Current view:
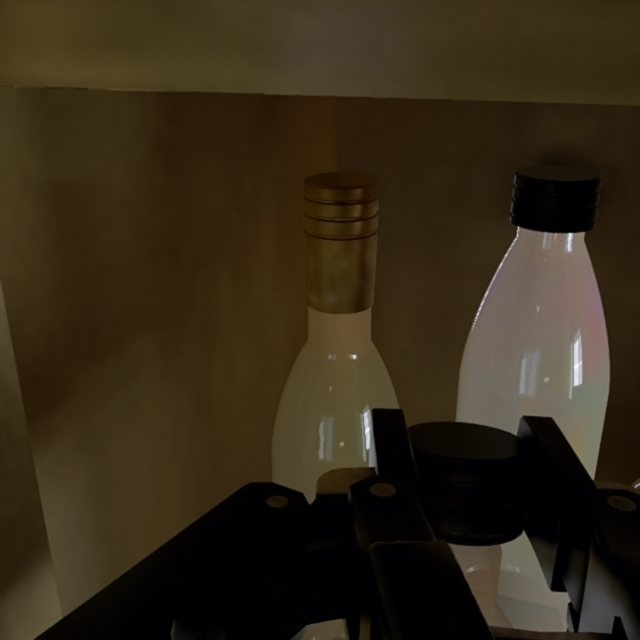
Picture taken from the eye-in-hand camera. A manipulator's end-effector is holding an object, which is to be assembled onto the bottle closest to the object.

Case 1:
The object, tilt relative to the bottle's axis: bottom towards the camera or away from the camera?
Towards
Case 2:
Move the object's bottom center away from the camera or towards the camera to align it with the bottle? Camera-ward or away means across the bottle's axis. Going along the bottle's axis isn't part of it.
Towards
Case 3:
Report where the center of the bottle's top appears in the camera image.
(446, 544)
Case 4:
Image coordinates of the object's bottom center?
(458, 517)
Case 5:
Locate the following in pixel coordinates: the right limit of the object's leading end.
(524, 526)
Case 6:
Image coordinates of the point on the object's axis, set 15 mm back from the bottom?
(462, 455)
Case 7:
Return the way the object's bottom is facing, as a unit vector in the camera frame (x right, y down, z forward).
[-0.04, 0.99, 0.14]
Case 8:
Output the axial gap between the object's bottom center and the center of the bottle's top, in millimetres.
5.7 mm
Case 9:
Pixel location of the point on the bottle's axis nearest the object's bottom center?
(447, 524)
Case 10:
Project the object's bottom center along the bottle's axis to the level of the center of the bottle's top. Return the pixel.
(456, 537)
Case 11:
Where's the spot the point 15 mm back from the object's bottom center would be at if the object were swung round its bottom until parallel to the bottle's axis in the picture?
(462, 462)
